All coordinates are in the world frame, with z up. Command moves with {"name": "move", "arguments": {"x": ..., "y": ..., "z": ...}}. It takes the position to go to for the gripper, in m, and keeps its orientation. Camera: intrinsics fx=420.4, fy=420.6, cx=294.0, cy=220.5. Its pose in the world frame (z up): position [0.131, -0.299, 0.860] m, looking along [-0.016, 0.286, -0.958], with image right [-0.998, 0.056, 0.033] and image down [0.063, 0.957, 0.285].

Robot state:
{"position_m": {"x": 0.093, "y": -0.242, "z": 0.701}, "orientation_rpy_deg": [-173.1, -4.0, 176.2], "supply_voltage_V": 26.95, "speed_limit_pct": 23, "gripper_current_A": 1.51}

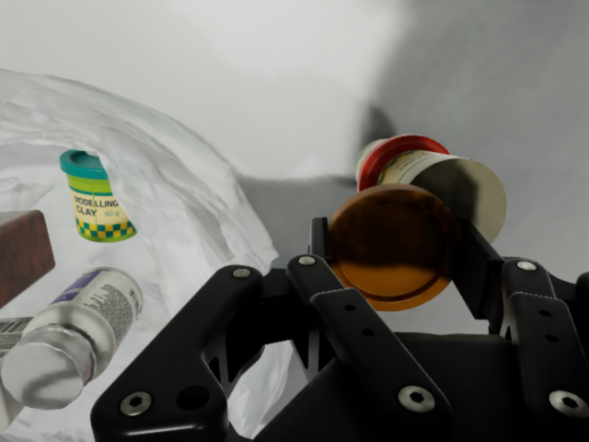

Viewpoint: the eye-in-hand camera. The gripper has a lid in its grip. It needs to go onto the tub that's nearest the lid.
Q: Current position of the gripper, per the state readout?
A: {"x": 0.093, "y": -0.242, "z": 0.701}
